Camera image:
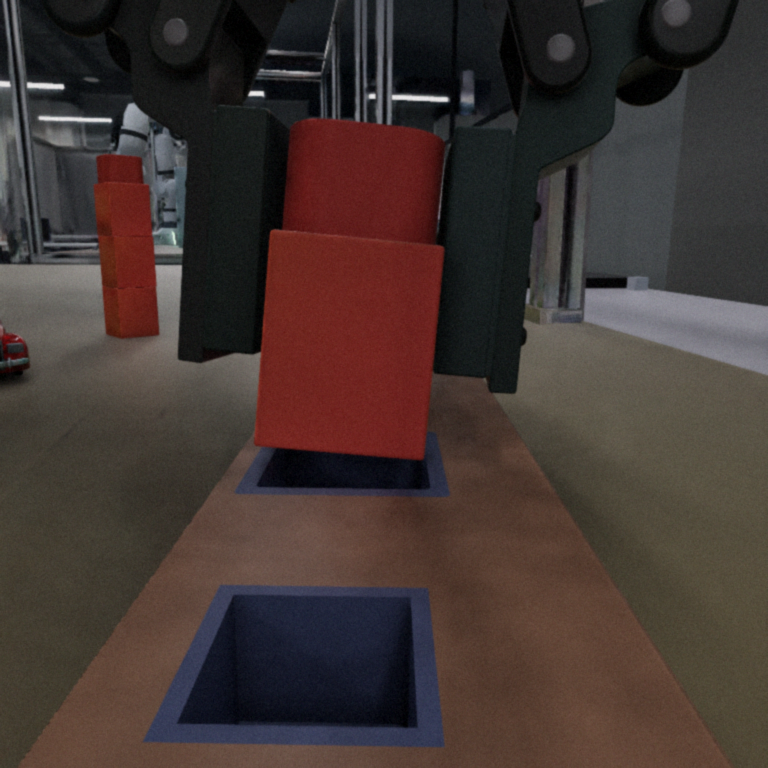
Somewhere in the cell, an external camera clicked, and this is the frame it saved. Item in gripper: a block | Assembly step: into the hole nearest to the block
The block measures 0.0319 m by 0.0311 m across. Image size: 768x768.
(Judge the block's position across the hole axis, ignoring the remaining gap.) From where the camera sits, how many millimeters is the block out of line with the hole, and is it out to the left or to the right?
1.3 mm, to the left
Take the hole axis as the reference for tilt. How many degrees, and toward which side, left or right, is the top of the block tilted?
5.1 degrees, right
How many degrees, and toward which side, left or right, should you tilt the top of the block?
5.1 degrees, left
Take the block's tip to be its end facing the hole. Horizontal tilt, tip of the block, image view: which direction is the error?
Left
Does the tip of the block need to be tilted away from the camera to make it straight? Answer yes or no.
yes
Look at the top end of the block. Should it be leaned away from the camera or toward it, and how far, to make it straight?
Toward the camera, 6.5 degrees
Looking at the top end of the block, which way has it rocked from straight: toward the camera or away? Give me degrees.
Away from the camera, 6.5°
